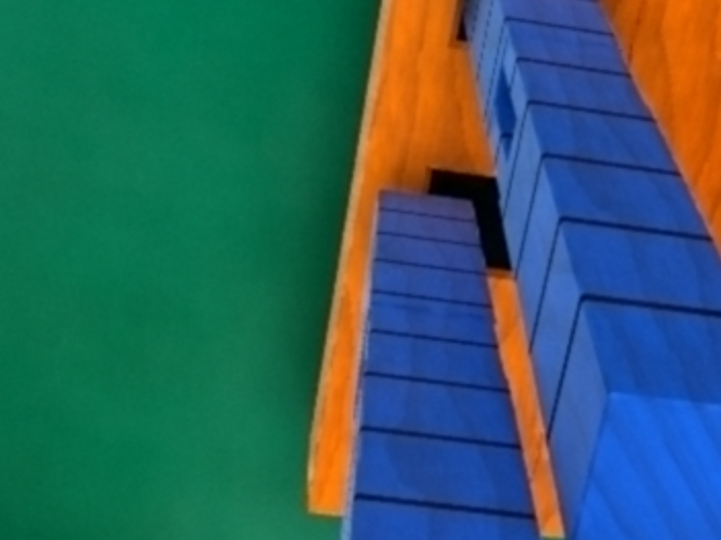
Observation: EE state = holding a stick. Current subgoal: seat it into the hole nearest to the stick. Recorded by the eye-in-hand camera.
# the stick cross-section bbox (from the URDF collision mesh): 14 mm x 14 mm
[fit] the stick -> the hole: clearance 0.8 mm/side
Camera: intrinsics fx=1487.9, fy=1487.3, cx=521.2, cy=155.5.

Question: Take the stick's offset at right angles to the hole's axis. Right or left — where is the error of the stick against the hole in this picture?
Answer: Left
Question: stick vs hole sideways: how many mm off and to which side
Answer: 8.5 mm, left
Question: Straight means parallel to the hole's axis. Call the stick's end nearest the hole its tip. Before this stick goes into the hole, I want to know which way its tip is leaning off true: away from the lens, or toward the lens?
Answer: Away from the lens
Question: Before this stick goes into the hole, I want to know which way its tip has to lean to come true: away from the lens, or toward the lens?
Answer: Toward the lens
